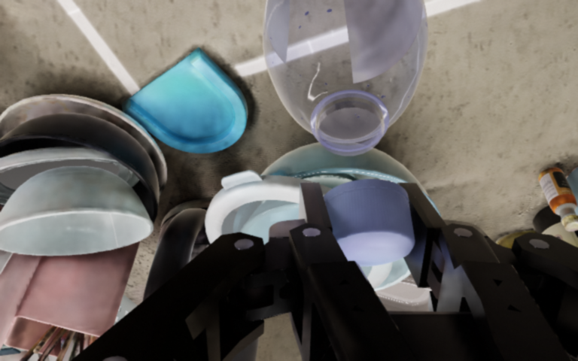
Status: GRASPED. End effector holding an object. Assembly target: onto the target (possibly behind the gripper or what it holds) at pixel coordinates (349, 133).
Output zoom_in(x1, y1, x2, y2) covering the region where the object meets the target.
zoom_in(250, 60, 480, 290)
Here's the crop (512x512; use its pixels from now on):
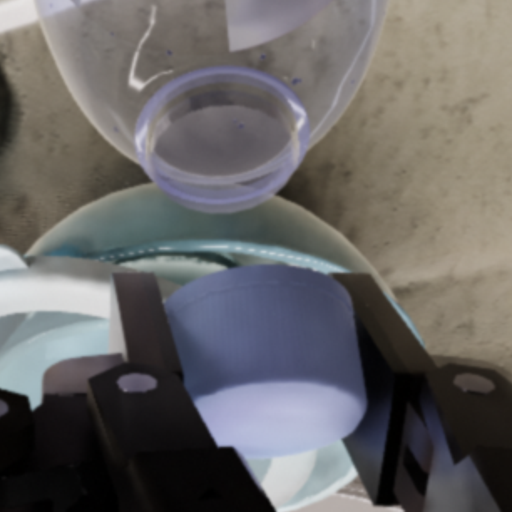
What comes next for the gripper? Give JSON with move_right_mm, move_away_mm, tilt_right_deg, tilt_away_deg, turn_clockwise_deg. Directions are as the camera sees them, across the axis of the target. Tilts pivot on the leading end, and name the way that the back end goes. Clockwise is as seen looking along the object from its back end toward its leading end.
{"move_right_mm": -3.0, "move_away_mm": -5.9, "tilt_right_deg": -2, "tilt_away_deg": -11, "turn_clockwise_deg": 0}
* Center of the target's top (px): (222, 162)
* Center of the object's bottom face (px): (253, 314)
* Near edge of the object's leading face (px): (250, 264)
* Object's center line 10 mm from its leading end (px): (260, 372)
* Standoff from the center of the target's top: 29.7 mm
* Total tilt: 10.9°
